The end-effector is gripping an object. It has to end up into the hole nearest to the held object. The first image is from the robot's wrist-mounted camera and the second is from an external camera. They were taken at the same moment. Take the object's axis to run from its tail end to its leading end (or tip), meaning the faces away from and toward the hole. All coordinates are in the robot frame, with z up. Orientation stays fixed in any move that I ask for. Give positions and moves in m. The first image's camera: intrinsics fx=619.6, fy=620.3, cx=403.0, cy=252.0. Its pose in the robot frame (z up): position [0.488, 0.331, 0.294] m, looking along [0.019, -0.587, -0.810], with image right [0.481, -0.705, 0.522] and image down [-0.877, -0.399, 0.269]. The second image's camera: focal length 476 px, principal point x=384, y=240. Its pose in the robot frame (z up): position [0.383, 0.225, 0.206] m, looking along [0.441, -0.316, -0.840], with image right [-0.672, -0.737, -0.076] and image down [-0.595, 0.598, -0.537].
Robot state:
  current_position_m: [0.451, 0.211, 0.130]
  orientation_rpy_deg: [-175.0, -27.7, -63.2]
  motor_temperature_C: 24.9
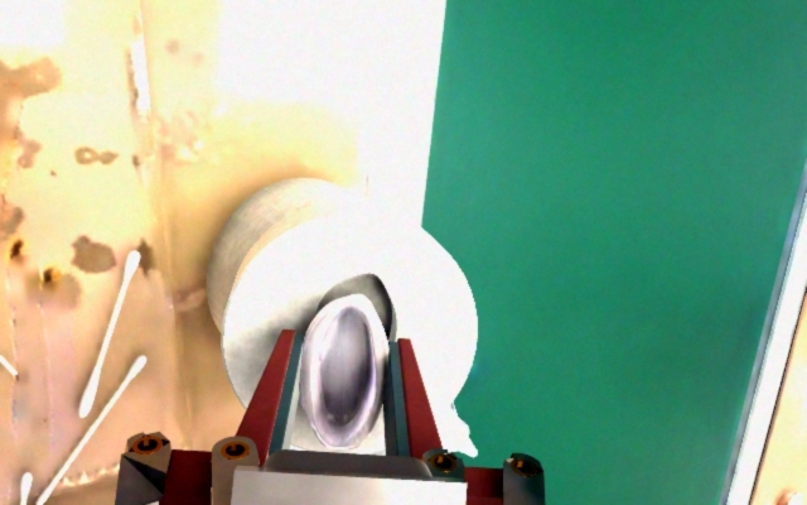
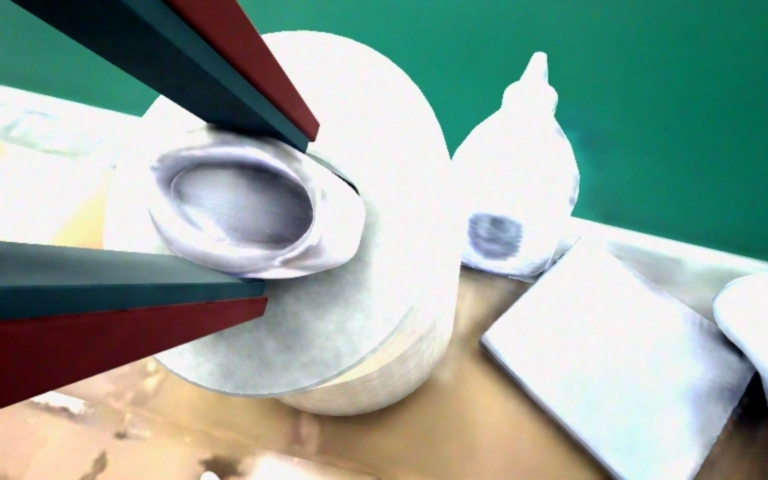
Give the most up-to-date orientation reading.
[-175.0, -27.7, -63.2]
